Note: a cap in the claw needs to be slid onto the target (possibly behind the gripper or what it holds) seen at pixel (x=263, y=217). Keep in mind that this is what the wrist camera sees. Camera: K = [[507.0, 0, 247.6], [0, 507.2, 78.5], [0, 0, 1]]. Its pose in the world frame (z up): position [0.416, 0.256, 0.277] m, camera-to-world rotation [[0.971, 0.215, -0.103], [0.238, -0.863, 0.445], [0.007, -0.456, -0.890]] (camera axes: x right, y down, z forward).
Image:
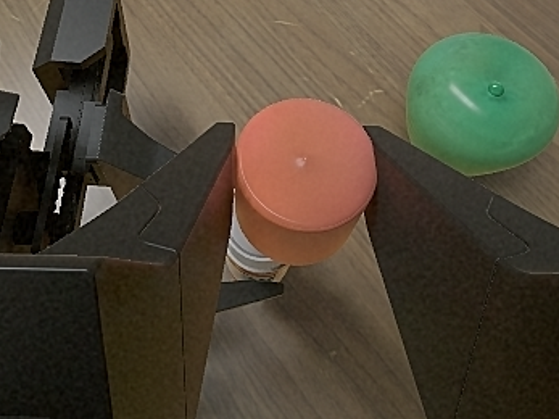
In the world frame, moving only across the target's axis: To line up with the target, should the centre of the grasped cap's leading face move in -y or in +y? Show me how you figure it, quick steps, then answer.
Move right ≈ -5.9 mm, along [0.97, 0.24, 0.00]
Move down in the image ≈ -4.5 mm, along [0.24, -0.97, 0.00]
y: -5.9 × 0.24 + -4.5 × -0.97 = 2.9 mm
So: +y

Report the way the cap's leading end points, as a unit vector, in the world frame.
[0.02, -0.10, -1.00]

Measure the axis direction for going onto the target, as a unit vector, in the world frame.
[0.00, 0.00, -1.00]

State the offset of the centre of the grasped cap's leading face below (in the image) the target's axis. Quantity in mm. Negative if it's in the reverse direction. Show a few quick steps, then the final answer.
Leading end at [295, 203], target at [263, 217]
Gap along the axis ≈ 36.9 mm
Pushed straight on, it lands at [283, 233]
Its miss has a component of 15.6 px down in the image
Scale that way ≈ 3.48 px/mm
Offset = 15.6 / 3.48 = 4.5 mm
So: 4.5

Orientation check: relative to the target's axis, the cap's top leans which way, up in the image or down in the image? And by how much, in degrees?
6° up
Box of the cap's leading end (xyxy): [234, 147, 355, 265]
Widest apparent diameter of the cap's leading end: 123 px
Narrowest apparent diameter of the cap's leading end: 115 px
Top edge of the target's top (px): [262, 176]
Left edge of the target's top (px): [221, 217]
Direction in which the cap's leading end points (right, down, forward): [-0.01, 0.54, 0.84]
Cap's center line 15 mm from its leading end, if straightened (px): [301, 185]
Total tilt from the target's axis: 6°
